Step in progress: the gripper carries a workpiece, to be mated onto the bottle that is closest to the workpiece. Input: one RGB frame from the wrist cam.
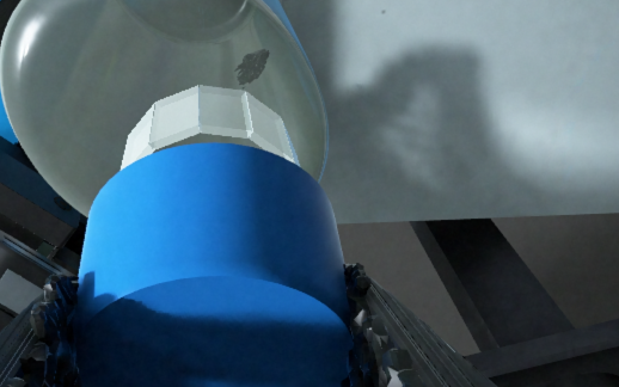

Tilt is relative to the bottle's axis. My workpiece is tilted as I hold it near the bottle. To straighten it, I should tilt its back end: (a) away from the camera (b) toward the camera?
b
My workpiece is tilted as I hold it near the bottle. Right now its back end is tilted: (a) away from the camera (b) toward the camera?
a
